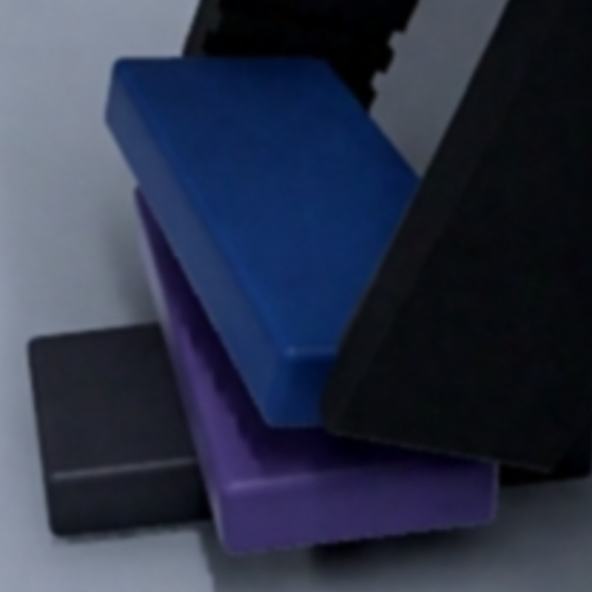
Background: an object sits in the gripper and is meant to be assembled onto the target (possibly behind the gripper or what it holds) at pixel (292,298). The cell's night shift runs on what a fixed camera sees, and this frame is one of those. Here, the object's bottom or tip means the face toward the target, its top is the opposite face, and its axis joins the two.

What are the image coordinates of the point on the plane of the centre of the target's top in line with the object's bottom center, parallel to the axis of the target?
(291, 298)

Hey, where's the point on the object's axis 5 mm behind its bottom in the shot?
(303, 200)

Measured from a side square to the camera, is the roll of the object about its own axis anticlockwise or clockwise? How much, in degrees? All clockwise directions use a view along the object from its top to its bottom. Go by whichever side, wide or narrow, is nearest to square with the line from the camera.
anticlockwise, 27°

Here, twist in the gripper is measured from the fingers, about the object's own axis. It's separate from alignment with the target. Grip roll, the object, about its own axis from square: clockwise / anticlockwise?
anticlockwise

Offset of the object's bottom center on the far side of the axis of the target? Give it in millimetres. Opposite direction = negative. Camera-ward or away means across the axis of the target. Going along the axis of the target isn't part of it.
0

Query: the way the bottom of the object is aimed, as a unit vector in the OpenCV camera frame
[-0.08, 0.84, 0.54]

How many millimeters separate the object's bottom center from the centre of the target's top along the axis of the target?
4 mm

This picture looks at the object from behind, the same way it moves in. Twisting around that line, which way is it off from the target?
Counterclockwise.

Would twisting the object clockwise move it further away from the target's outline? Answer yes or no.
No

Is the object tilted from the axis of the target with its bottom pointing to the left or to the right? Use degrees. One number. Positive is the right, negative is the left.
-13

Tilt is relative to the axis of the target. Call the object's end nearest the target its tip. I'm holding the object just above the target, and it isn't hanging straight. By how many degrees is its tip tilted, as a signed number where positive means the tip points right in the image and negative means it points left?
-13°

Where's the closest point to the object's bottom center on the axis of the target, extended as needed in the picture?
(291, 254)

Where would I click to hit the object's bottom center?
(290, 254)

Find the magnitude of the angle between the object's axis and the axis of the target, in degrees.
13°
